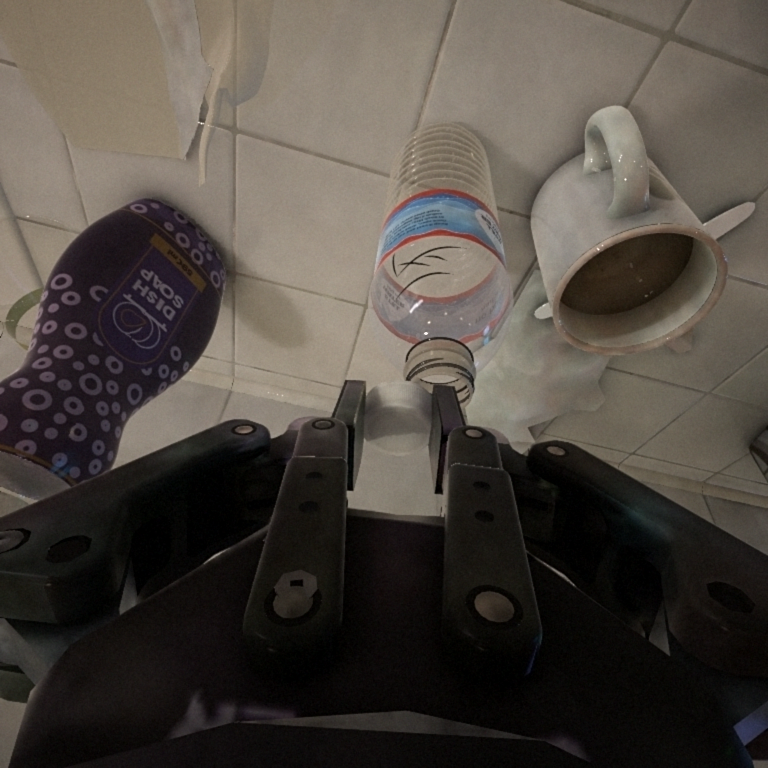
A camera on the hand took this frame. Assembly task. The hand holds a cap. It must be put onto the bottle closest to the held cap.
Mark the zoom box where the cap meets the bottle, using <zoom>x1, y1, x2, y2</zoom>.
<zoom>270, 310, 480, 520</zoom>
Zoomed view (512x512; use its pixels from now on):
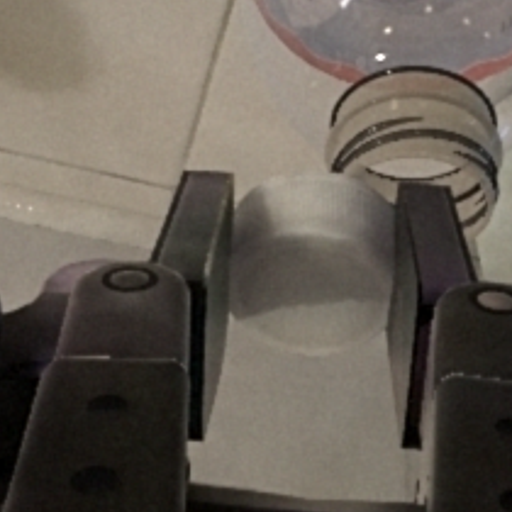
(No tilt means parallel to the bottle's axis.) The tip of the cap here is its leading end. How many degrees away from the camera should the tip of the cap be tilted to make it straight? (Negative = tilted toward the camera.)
-7.8°
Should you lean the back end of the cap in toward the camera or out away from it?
away
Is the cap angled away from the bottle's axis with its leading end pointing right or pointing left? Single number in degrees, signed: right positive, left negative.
-0.5
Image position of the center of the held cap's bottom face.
[315, 236]
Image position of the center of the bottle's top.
[413, 208]
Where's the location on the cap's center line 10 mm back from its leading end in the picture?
[312, 284]
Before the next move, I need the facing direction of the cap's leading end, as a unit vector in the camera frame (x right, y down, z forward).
[0.08, -0.65, 0.76]
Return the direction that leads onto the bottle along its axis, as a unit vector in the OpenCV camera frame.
[0.08, -0.74, 0.66]
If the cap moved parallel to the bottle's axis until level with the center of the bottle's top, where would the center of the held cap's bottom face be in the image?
[317, 211]
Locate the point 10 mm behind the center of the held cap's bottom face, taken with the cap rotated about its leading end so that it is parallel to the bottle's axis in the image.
[311, 291]
